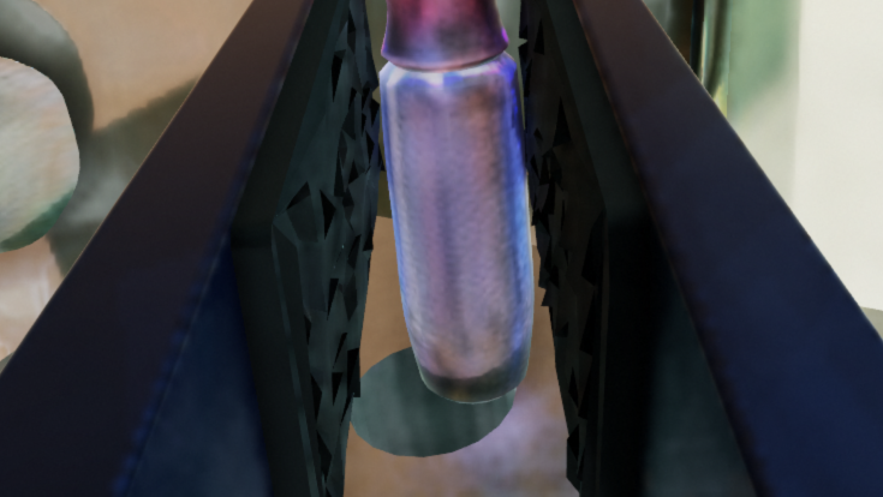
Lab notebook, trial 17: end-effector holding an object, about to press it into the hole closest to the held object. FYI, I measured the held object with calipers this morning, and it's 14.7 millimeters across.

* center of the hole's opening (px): [431, 394]
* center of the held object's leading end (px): [474, 377]
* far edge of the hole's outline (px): [424, 342]
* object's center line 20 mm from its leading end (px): [461, 222]
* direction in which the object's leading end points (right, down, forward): [0.09, 0.92, 0.38]
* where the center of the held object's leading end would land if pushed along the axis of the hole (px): [478, 397]
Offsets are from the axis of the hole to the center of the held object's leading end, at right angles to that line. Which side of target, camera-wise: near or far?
Near.
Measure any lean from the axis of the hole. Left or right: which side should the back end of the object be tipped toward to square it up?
Left
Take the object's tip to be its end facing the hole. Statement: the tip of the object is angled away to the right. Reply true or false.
false
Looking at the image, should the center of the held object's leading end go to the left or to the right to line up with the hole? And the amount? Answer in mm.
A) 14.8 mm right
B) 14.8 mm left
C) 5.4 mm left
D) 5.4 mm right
C
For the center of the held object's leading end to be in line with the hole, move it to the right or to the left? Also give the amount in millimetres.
left, 5.4 mm
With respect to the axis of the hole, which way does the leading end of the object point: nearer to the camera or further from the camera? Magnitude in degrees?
nearer, 3 deg
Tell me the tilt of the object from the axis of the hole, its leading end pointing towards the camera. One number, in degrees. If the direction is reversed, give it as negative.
+3
